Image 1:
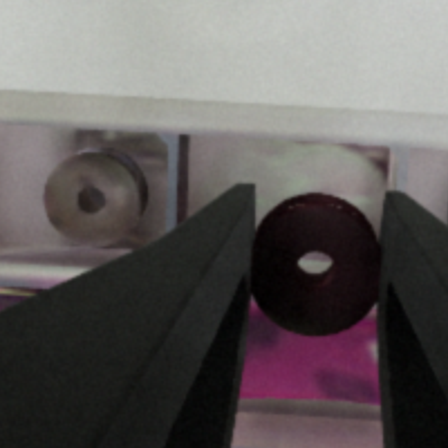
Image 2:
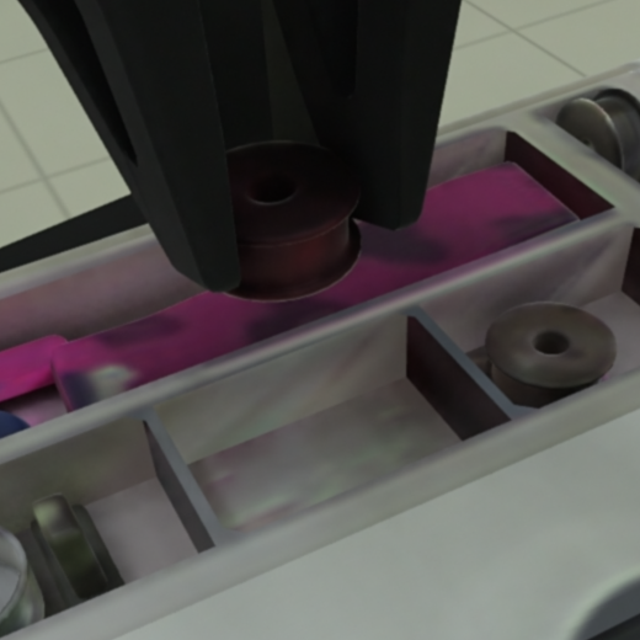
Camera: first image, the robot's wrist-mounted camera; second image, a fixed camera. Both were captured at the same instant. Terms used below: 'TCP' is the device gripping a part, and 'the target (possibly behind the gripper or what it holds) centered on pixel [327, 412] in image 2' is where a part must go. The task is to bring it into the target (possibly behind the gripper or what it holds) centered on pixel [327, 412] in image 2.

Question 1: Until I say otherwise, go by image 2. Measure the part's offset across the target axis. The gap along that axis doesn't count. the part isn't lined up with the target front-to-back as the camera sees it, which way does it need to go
back, away from the camera

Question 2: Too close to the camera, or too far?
Too close.
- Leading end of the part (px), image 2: [276, 247]
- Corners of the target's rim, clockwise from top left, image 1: [178, 133], [400, 146], [388, 286], [174, 273]
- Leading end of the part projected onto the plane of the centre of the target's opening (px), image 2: [294, 428]
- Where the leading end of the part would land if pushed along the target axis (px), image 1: [312, 210]
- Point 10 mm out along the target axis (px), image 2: [324, 362]
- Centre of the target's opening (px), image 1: [284, 211]
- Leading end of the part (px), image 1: [314, 255]
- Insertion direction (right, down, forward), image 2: [0.08, 0.69, 0.72]
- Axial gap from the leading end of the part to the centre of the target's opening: 32 mm
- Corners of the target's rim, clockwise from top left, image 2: [151, 405], [407, 308], [513, 420], [229, 541]

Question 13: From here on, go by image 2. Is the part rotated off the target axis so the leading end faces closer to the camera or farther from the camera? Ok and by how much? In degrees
0°
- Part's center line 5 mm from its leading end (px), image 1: [315, 264]
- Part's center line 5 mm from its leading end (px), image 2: [273, 213]
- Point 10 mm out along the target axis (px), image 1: [283, 223]
